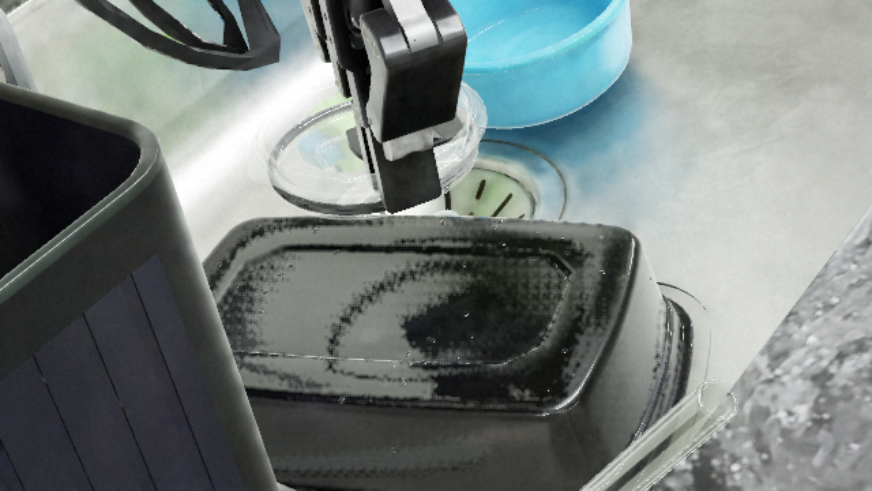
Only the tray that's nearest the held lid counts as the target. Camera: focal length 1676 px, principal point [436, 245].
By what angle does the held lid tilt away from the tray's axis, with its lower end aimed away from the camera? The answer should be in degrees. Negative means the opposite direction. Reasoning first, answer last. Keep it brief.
If it were straight, the held lid would be seen about 58° from end-on
It's seen about 59° from end-on
Its tail end leans 59 - 58 = 1° further from the camera, so its lower end points nearer to the camera
Answer: -1
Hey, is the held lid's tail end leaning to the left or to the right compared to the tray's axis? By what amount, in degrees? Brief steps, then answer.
Lower end at [374, 161]
10 mm back along its center line: [370, 139]
If it were straight, that would be at [368, 140]
The difference has a component of 1.7 px to the right
At about 2.63 px/mm, that's 1.7 / 2.63 = 0.6 mm
Its tail end leans asin(0.6 / 10) = 3° that way, so its lower end points to the left
Answer: 3° right
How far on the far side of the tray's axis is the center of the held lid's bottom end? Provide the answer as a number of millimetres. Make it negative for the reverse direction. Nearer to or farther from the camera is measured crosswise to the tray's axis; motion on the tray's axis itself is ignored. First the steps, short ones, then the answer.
Lower end at [374, 161], tray at [385, 301]
Gap along the axis ≈ 37.4 mm
Pushed straight on, it lands at [396, 238]
Its miss has a component of 57.1 px further from the camera
Scale that way ≈ 1.52 px/mm
Offset = 57.1 / 1.52 = 37.6 mm
Answer: 37.6
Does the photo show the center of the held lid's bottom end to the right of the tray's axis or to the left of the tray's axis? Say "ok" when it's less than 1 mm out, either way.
Right
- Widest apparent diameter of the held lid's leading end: 208 px
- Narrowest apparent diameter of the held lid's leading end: 107 px
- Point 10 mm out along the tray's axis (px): [379, 280]
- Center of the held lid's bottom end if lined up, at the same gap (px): [361, 223]
